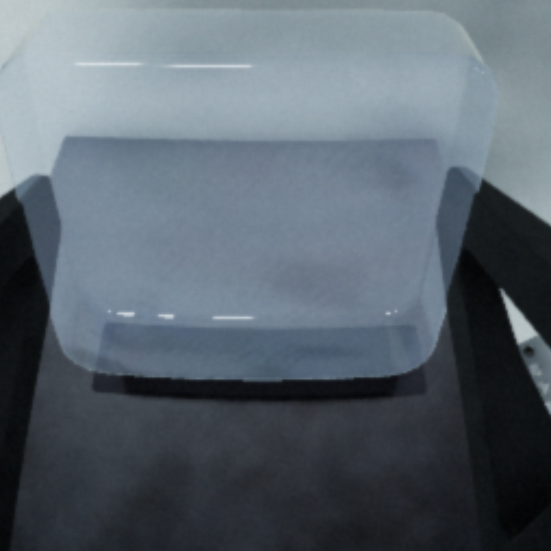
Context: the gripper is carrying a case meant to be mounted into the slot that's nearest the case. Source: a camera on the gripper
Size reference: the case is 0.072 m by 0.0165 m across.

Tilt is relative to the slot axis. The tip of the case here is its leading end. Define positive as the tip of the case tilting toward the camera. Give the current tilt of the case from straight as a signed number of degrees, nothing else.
6
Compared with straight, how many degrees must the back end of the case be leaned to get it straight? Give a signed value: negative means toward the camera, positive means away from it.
-6°
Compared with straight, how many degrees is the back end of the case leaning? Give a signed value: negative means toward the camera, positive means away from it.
+6°
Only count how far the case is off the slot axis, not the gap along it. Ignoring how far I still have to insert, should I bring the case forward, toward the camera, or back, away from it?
I should bring it back.
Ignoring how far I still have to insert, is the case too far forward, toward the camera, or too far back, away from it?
It's too far forward.
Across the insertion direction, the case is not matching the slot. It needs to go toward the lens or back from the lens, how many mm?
Back from the lens, 5.7 mm.
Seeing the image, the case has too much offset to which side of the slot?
The left
